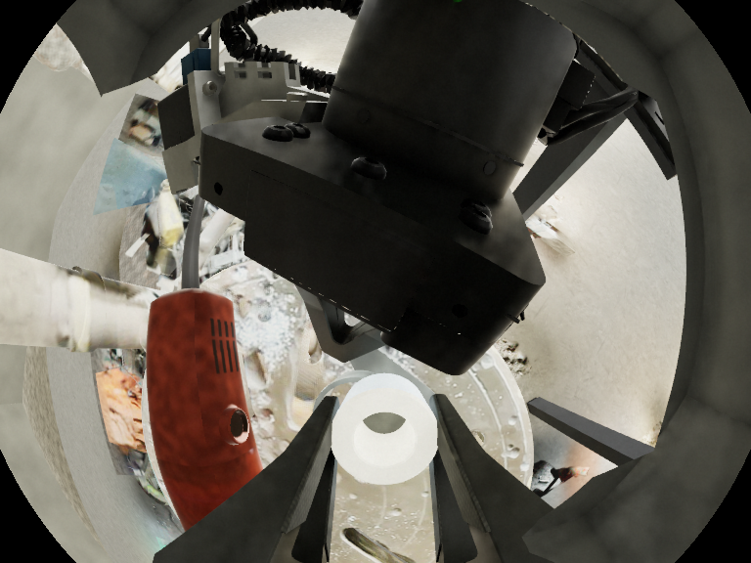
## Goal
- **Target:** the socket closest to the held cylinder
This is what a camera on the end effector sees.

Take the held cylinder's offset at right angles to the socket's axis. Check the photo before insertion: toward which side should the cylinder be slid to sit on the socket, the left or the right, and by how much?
The left, 9.9 mm
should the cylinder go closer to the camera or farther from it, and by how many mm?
farther from the camera, 8.4 mm
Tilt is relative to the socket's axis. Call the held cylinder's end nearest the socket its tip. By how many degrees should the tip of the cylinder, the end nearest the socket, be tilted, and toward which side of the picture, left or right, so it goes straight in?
3° to the right
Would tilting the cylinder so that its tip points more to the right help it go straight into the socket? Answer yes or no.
yes
